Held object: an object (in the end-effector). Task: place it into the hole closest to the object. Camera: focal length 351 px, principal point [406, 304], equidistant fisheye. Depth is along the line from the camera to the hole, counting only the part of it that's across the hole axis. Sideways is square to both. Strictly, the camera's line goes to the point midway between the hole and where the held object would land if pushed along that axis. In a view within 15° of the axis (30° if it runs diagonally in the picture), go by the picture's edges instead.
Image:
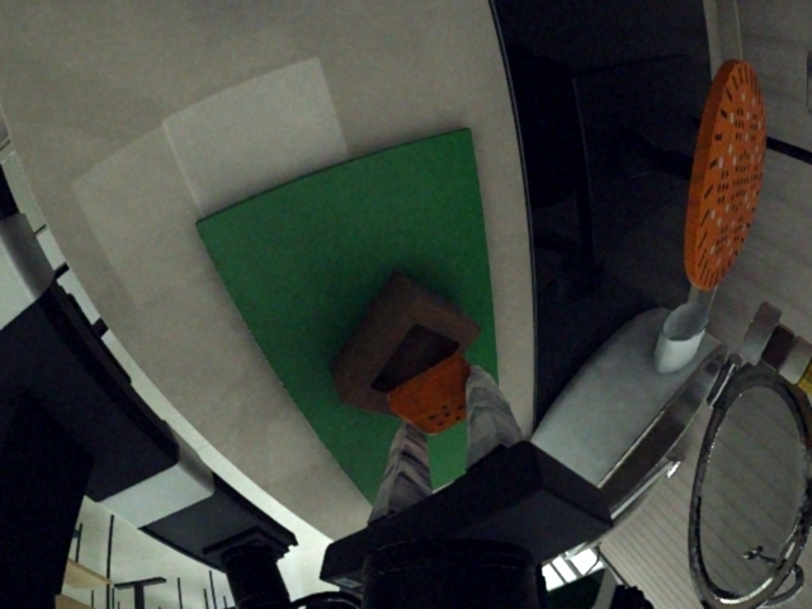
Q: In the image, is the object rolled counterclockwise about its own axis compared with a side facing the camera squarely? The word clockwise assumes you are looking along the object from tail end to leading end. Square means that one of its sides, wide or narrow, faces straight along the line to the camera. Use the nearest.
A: Yes
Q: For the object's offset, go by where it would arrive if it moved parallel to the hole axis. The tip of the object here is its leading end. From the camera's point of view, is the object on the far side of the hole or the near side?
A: The far side
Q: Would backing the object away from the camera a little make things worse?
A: Yes
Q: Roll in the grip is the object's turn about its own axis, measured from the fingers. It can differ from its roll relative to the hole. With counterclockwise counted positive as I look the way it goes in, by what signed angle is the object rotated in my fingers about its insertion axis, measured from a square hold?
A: -14.9°
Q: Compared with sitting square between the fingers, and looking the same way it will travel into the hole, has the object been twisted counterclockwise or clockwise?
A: clockwise
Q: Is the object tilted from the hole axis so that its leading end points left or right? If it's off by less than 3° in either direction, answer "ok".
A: Right
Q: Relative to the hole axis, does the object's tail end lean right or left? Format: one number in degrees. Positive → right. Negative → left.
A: -14.6
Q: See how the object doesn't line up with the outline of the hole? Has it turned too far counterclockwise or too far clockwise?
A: clockwise
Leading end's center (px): [437, 386]
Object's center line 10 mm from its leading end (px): [442, 401]
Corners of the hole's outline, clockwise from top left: [414, 322], [461, 343], [417, 401], [368, 388]
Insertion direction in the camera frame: [-0.39, -0.46, 0.80]
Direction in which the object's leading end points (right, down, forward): [-0.19, -0.61, 0.77]
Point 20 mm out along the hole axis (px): [432, 388]
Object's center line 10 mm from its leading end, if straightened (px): [446, 398]
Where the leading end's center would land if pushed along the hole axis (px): [425, 369]
